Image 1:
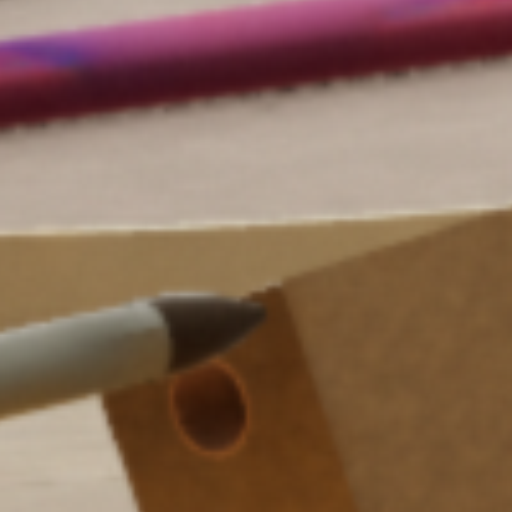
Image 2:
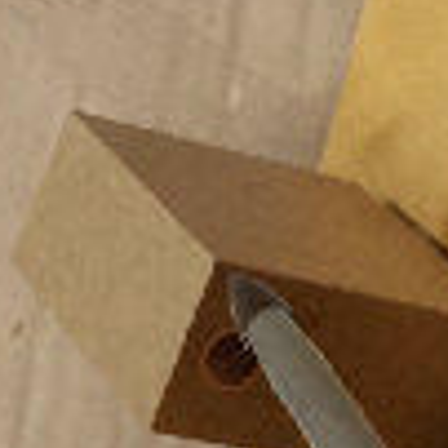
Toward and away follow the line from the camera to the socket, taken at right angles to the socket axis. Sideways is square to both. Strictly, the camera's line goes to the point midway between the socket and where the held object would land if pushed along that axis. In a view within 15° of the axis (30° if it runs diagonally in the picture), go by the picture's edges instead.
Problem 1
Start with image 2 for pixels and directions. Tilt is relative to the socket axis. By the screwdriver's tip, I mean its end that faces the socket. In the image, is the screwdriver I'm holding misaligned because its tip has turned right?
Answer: Yes

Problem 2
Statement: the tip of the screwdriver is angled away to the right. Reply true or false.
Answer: true

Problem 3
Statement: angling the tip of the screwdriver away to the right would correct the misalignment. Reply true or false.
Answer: false

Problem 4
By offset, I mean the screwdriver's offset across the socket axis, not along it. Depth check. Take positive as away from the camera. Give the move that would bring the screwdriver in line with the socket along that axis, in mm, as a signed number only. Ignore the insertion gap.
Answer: +7.8
